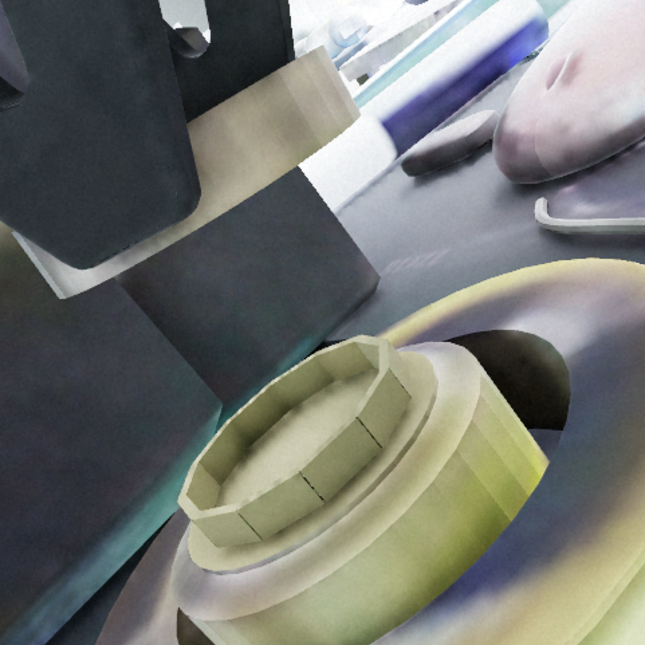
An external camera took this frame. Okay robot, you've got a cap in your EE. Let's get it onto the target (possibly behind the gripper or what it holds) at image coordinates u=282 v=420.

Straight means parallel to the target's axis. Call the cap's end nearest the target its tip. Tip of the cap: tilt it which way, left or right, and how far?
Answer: 6° to the right
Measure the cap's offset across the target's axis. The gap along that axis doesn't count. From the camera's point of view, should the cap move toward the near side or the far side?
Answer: Toward the far side.
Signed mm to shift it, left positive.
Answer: 10.0 mm
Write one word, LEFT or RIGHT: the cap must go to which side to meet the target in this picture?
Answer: LEFT
